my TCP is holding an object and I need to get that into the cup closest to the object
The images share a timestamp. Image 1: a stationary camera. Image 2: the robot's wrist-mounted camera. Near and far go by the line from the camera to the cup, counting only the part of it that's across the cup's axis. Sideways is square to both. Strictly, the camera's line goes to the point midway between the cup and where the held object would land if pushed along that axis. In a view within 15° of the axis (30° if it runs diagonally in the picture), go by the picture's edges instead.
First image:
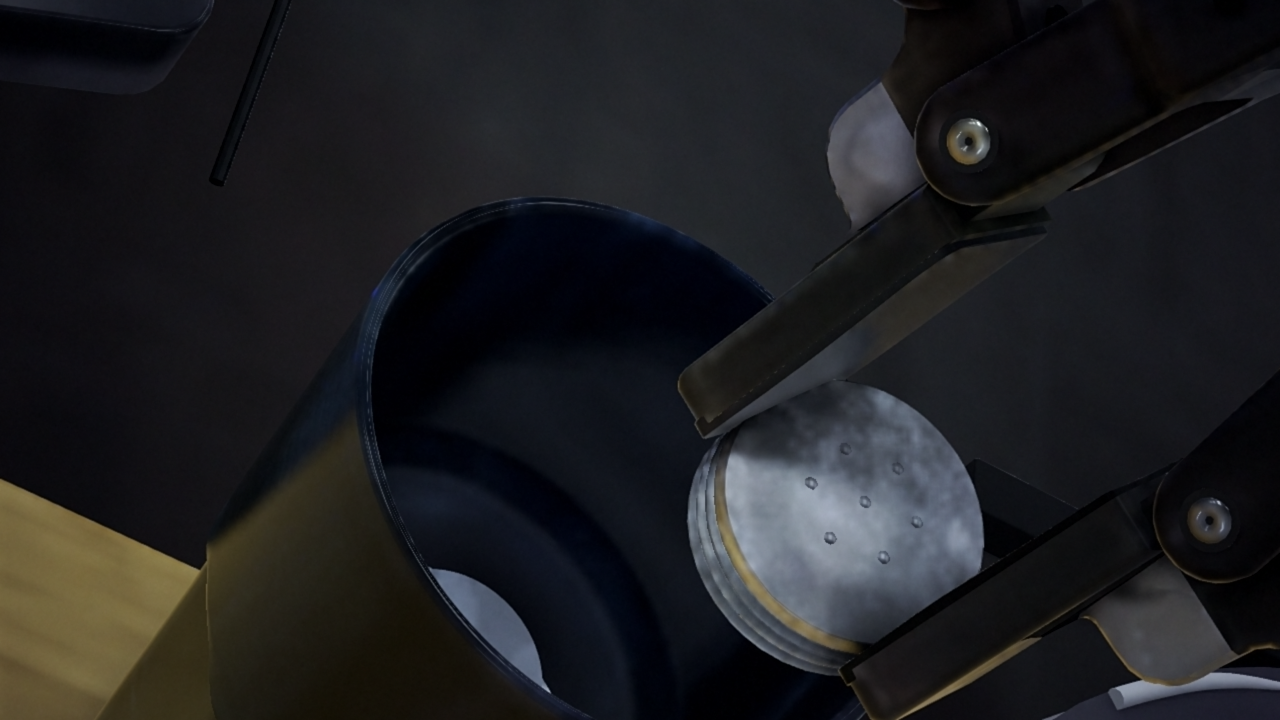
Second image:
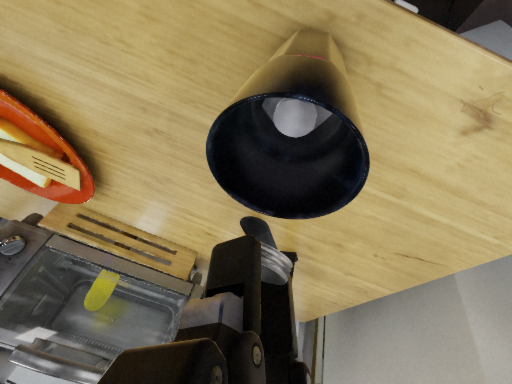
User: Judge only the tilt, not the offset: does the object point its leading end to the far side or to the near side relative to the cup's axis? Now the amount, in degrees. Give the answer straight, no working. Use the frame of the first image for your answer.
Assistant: far side, 13°
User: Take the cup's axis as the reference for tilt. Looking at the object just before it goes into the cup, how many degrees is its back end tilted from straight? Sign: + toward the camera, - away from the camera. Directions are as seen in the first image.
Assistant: +13°
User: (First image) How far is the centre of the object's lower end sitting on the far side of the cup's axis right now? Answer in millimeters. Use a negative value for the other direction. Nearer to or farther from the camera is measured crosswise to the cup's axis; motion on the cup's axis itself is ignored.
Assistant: -19
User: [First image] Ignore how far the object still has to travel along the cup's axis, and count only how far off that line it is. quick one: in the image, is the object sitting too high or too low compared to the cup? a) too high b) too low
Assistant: b
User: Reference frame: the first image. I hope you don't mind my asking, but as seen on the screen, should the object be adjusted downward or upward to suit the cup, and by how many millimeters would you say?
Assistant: Upward, 19 mm
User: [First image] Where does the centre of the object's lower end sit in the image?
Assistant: [820, 539]
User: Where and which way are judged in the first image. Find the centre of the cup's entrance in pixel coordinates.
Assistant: [648, 466]
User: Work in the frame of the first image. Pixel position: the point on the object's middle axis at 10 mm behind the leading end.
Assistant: [861, 503]
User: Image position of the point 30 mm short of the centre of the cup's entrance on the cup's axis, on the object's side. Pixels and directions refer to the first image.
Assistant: [790, 334]
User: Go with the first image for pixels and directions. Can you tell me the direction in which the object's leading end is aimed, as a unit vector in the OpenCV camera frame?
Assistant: [-0.37, 0.42, 0.83]
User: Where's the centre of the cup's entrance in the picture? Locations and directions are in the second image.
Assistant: [281, 171]
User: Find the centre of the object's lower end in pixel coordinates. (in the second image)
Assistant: [262, 253]
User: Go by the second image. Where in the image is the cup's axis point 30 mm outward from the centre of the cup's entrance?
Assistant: [268, 222]
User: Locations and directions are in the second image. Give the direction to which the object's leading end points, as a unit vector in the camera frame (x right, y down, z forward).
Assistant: [0.40, -0.77, 0.49]
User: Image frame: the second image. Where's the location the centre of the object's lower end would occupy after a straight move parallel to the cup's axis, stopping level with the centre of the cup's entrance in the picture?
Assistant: [274, 205]
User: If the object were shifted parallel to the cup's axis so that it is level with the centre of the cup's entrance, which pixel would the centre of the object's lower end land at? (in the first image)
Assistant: [666, 667]
